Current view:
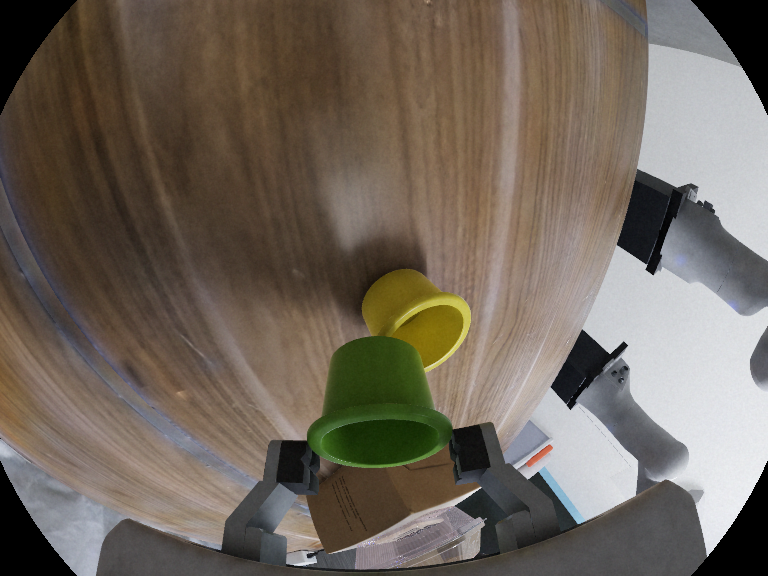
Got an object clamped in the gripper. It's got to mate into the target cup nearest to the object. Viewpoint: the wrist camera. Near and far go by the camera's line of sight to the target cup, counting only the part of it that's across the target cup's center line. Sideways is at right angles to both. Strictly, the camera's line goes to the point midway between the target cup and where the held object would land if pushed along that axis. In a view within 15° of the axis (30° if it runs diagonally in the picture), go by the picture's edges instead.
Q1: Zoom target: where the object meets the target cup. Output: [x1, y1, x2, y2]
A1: [240, 240, 570, 570]
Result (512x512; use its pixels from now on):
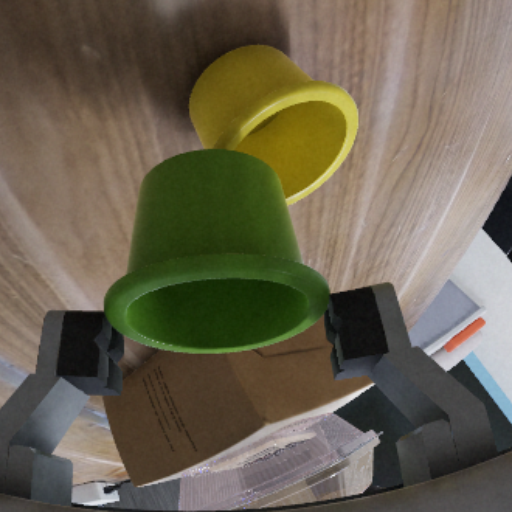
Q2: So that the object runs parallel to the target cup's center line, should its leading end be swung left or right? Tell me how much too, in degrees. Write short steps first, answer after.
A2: Leading end at (210, 197)
30 mm back along its center line: (216, 296)
If it were straight, that would be at (258, 287)
The difference has a component of 38.3 px left
At about 4.22 px/mm, that's 38.3 / 4.22 = 9.1 mm
Its rear end leans asin(9.1 / 30) = 18° that way, so its leading end points right
=> 18 degrees left
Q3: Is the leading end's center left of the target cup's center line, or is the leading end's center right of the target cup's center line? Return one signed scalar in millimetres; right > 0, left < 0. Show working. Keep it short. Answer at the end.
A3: Leading end at (210, 197), target cup at (289, 158)
Gap along the axis ≈ 9.5 mm
Pushed straight in, it lands at (198, 173)
Its miss has a component of 85.7 px left
Scale that way ≈ 3.32 px/mm
Offset = 85.7 / 3.32 = 25.8 mm
=> -25.8
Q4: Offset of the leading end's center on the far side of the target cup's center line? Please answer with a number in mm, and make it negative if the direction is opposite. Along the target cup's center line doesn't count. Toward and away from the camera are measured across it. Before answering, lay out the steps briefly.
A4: Leading end at (210, 197), target cup at (289, 158)
Gap along the axis ≈ 9.5 mm
Pushed straight in, it lands at (198, 173)
Its miss has a component of 35.3 px closer to the camera
Scale that way ≈ 1.98 px/mm
Offset = 35.3 / 1.98 = 17.8 mm
=> -17.8
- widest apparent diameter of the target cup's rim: 140 px
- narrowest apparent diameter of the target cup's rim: 79 px
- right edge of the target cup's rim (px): (347, 120)
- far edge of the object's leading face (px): (235, 232)
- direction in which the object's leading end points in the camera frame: [-0.07, -0.59, 0.81]
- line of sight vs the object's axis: 52 degrees
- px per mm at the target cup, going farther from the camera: 1.8
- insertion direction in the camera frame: [-0.39, -0.54, 0.74]
